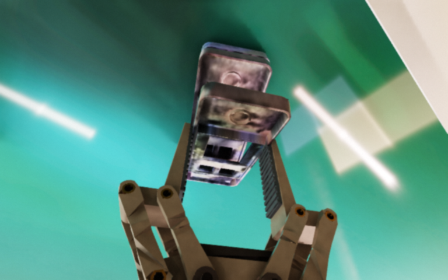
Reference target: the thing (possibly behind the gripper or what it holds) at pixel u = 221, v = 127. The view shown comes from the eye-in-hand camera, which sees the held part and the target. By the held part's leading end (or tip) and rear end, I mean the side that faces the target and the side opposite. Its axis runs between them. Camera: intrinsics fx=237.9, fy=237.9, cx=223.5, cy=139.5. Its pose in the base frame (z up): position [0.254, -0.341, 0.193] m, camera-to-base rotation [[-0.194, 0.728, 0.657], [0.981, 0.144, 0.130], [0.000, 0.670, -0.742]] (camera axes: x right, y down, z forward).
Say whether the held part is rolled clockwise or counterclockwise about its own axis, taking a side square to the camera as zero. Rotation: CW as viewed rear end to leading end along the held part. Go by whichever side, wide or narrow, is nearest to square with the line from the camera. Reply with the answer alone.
clockwise

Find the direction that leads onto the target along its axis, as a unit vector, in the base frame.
[0.00, 0.00, -1.00]

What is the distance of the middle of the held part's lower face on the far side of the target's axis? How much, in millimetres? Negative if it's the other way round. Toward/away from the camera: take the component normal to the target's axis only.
-3.8

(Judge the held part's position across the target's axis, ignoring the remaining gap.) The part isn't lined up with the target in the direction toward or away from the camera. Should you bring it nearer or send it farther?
Farther

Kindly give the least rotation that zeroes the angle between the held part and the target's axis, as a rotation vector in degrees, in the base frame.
[-1, -17, 0]

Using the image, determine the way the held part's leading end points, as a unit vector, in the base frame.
[-0.29, 0.01, -0.96]

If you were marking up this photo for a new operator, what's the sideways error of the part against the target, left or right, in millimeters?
Right, 2.9 mm

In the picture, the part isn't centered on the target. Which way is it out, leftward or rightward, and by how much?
Rightward, 2.9 mm

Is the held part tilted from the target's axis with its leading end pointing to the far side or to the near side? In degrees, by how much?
16° to the near side

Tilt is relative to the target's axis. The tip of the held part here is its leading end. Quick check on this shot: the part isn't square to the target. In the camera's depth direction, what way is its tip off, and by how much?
Toward the camera, 16°

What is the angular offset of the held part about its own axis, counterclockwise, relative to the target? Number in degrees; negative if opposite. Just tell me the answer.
-2

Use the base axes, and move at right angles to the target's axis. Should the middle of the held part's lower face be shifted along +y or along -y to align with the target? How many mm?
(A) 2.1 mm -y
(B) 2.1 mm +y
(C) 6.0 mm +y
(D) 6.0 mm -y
A
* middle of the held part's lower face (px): [224, 142]
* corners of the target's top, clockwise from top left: [199, 50], [275, 65], [235, 176], [184, 169]
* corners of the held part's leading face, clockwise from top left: [203, 78], [293, 97], [236, 176], [184, 168]
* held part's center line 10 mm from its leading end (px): [224, 152]
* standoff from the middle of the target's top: 24.1 mm
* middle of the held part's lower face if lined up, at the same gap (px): [221, 145]
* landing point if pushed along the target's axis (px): [224, 123]
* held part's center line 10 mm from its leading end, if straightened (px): [224, 150]
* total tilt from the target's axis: 17°
